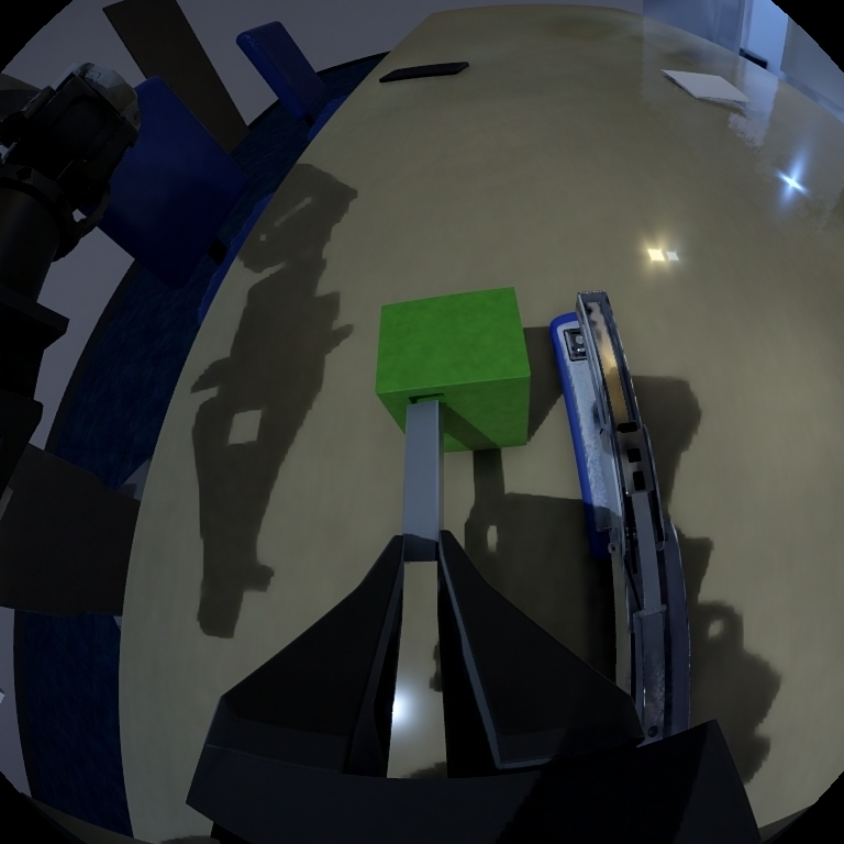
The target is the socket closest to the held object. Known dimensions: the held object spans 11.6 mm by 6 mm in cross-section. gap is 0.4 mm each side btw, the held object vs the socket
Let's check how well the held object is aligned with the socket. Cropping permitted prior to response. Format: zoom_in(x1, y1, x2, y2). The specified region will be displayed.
zoom_in(350, 370, 500, 520)
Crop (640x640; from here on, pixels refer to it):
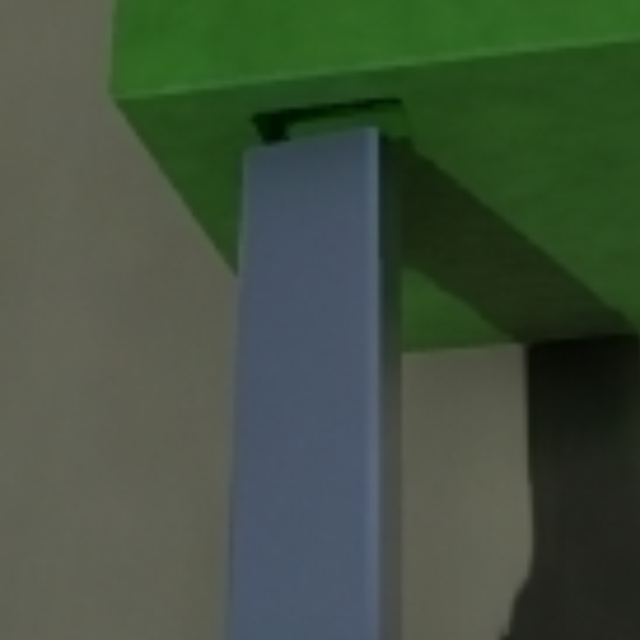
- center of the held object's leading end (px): [320, 155]
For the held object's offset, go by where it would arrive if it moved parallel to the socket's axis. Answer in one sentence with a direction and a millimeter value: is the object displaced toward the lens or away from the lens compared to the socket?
It is displaced 3.0 mm away from the lens.
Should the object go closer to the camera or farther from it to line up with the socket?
Closer
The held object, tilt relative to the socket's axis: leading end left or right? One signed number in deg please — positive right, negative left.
1
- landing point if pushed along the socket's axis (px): [320, 142]
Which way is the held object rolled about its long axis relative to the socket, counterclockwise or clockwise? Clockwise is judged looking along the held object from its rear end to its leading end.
counterclockwise
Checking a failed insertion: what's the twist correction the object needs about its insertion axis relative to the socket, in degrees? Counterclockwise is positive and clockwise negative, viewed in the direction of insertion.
-8°
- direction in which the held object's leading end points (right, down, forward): [0.02, -0.88, 0.47]
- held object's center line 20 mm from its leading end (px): [316, 384]
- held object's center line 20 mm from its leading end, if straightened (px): [321, 389]
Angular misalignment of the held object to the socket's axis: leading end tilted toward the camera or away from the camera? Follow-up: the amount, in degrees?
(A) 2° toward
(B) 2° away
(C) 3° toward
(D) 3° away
D
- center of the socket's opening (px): [332, 124]
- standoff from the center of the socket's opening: 1.2 mm
